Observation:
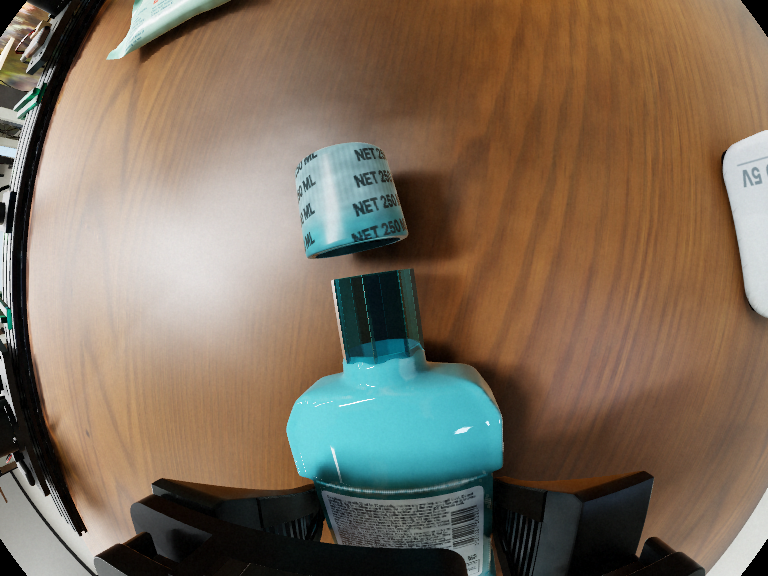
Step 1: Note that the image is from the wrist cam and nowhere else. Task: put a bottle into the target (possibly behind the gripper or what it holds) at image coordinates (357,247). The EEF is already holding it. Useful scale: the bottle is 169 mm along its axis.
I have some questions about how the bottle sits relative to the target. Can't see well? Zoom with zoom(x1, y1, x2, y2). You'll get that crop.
zoom(240, 200, 570, 530)
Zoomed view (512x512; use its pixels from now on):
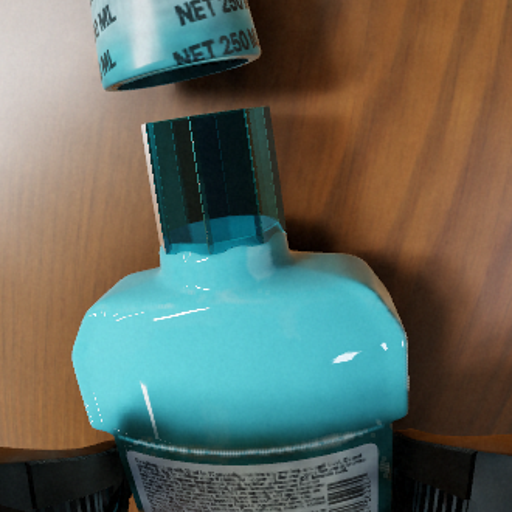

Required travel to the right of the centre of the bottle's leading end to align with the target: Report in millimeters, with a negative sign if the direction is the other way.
-2

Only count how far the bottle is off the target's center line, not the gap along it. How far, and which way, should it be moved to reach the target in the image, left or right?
2 mm left

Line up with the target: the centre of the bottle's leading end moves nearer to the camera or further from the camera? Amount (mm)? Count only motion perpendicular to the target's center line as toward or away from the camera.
Hard to tell from this view: somewhere between 12 mm nearer and 1 mm further. I'd look again from closer, or from another side.

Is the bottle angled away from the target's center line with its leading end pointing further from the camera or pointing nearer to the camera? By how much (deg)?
further, 0.4°

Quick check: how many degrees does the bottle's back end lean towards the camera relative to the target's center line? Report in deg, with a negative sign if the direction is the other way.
0.4

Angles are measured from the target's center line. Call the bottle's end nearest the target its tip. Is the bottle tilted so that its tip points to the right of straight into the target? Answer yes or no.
yes

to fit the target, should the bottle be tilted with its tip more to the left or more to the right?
left
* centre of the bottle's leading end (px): (203, 115)
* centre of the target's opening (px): (182, 74)
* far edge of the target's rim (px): (184, 80)
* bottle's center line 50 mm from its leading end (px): (237, 337)
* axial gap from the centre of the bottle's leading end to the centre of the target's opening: 9 mm
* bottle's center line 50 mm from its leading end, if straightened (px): (252, 334)
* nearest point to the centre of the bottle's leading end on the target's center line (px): (192, 117)
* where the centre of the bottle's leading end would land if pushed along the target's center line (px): (194, 73)
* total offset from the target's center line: 4 mm
